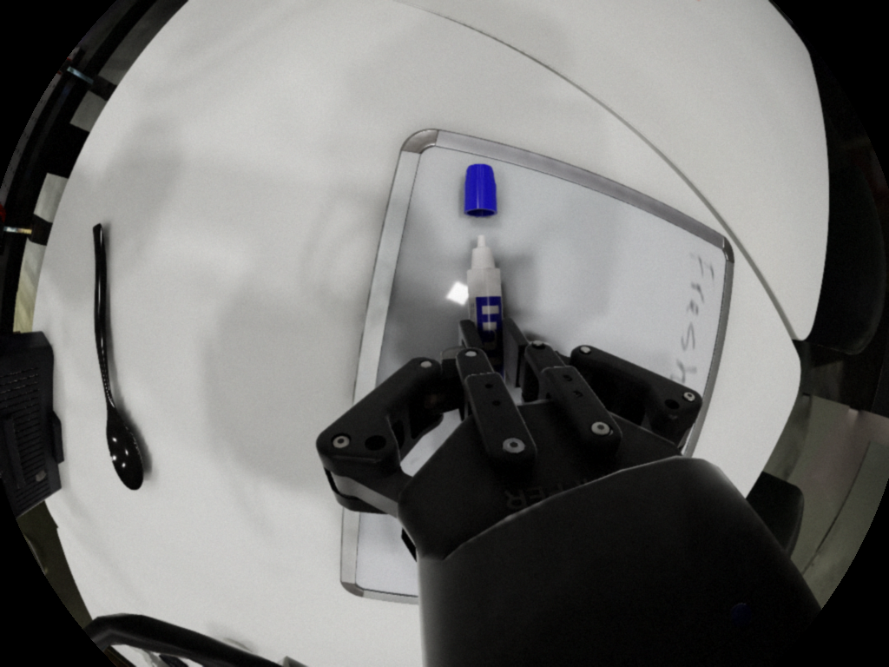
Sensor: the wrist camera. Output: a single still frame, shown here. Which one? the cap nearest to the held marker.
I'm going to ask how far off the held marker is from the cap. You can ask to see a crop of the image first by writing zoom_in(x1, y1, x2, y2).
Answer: zoom_in(400, 180, 540, 320)
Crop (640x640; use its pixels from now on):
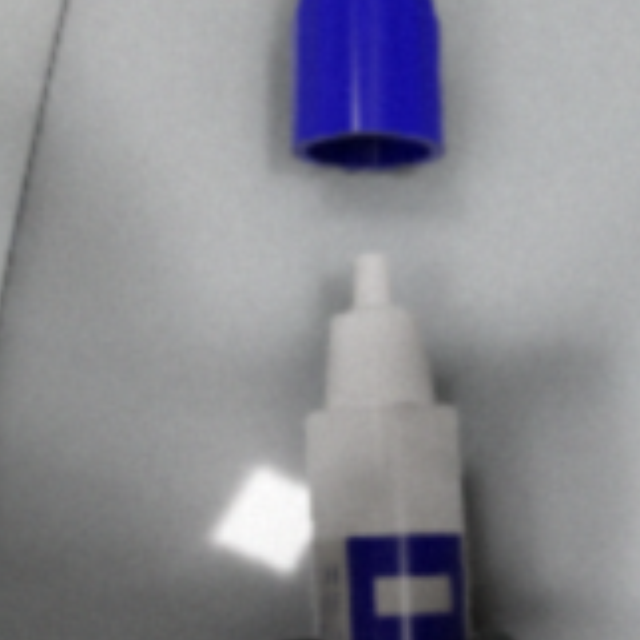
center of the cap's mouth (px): (368, 151)
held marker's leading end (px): (370, 257)
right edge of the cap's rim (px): (431, 151)
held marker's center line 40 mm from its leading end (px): (389, 601)
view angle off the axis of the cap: 75°
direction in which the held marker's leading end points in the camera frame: [-0.05, -1.00, -0.07]
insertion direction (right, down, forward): [0.00, -0.99, -0.12]
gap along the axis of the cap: 13.7 mm
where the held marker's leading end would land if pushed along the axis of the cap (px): (369, 144)

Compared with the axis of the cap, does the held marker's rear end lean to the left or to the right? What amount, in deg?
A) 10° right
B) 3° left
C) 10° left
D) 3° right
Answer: D

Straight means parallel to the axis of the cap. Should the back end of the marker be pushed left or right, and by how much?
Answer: Left, 3°

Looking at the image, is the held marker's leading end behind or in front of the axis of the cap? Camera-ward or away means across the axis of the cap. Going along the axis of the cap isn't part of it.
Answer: in front

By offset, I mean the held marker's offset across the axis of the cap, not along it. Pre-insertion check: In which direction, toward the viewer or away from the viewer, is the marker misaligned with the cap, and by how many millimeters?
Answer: Toward the viewer, 3.1 mm
